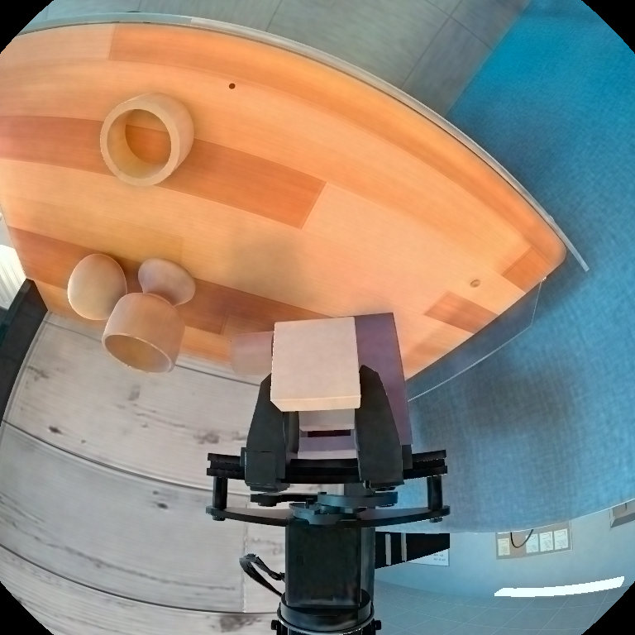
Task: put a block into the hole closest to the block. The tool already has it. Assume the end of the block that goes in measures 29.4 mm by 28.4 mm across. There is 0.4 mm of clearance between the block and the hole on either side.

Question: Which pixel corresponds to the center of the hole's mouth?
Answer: [324, 412]
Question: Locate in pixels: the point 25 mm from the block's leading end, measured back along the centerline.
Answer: [324, 389]
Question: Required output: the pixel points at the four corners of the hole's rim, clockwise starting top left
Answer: [301, 390], [348, 387], [350, 435], [299, 437]
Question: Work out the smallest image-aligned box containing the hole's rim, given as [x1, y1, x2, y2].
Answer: [299, 387, 350, 437]
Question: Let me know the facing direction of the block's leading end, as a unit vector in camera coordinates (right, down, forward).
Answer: [0.12, 0.52, 0.84]
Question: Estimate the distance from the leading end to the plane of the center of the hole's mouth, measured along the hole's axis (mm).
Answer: 19.0 mm
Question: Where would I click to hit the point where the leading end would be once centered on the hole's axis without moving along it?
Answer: [320, 401]
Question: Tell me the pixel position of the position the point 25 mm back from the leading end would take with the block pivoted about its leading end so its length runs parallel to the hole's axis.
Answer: [322, 384]
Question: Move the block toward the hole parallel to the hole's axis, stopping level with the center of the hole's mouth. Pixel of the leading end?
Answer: [333, 414]
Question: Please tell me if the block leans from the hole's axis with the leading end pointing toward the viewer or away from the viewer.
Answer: Away
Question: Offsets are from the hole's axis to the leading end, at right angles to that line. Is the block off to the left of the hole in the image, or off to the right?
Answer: It's off to the right.
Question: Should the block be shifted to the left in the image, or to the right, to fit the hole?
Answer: It should be shifted to the left.
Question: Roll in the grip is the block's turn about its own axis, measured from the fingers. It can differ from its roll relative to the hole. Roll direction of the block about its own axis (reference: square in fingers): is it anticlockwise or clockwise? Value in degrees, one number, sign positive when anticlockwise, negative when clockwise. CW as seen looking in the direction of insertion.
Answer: 1
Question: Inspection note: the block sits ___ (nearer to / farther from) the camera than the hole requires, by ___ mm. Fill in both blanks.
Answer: Nearer to, 2.9 mm
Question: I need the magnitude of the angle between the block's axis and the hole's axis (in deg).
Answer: 6°
